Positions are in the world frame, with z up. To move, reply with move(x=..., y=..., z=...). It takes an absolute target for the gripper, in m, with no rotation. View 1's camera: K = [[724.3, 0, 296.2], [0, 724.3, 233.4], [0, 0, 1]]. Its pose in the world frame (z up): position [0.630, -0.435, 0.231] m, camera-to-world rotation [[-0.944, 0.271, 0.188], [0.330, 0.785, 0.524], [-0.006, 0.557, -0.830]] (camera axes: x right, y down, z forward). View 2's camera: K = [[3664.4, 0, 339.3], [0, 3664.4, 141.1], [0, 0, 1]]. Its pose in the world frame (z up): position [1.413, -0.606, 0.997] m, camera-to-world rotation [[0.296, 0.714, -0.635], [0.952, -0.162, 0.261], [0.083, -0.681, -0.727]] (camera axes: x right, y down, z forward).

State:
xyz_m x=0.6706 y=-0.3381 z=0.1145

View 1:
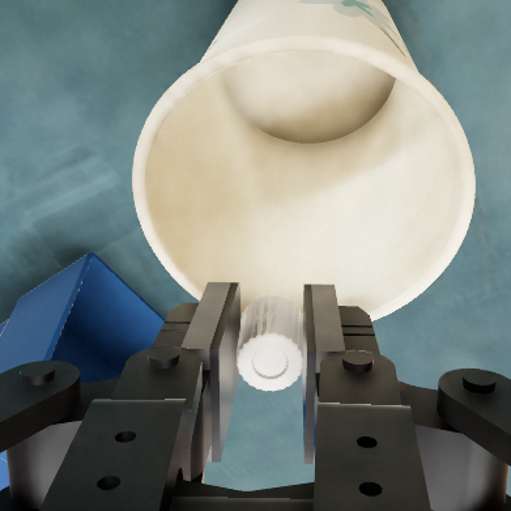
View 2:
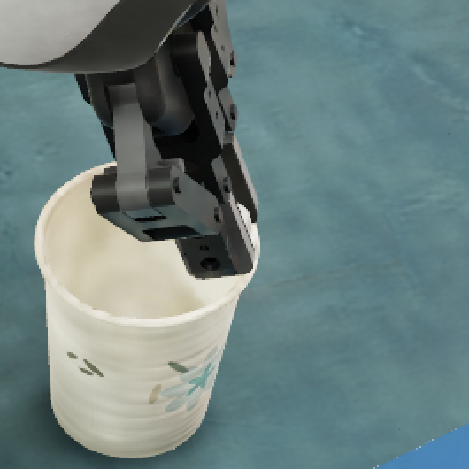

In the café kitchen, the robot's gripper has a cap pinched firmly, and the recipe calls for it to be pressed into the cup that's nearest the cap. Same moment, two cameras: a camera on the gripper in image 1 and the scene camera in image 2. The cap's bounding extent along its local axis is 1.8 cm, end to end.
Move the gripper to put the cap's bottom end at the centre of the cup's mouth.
move(x=0.6545, y=-0.3636, z=0.1095)
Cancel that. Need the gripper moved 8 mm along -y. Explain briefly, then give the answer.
Now at x=0.6706 y=-0.3381 z=0.1145
Move by x=0.0000 y=-0.0080 z=0.0000
x: 0.6706 + 0.0000 = 0.6706
y: -0.3381 - 0.0080 = -0.3461
z: 0.1145 + 0.0000 = 0.1145
Answer: move(x=0.6706, y=-0.3461, z=0.1145)
